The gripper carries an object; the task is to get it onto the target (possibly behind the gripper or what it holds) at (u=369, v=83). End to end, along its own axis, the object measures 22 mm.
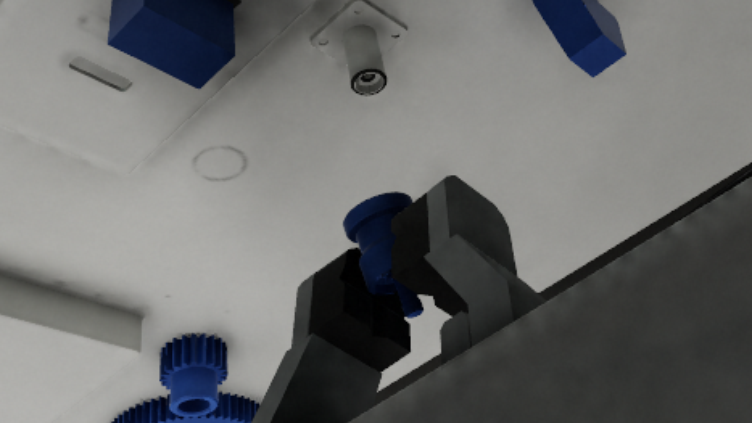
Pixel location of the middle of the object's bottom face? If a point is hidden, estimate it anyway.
(376, 210)
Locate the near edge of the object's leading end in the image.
(374, 194)
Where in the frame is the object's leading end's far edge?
(378, 225)
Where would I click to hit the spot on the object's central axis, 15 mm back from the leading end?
(403, 277)
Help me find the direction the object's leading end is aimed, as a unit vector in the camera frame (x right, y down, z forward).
[-0.35, -0.77, 0.53]
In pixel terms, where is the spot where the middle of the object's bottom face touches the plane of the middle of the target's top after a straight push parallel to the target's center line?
(354, 95)
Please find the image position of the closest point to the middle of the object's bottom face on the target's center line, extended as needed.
(393, 198)
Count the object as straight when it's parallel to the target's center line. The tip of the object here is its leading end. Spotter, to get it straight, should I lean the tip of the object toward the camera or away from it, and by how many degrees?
Away from the camera, 12°
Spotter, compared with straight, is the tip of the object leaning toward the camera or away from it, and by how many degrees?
Toward the camera, 12°
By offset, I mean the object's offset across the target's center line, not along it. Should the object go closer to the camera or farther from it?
Closer
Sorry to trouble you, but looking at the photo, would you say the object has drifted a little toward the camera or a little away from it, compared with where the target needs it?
away
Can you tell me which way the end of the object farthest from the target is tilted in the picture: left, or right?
Right
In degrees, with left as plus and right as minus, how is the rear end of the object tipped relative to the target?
-10°
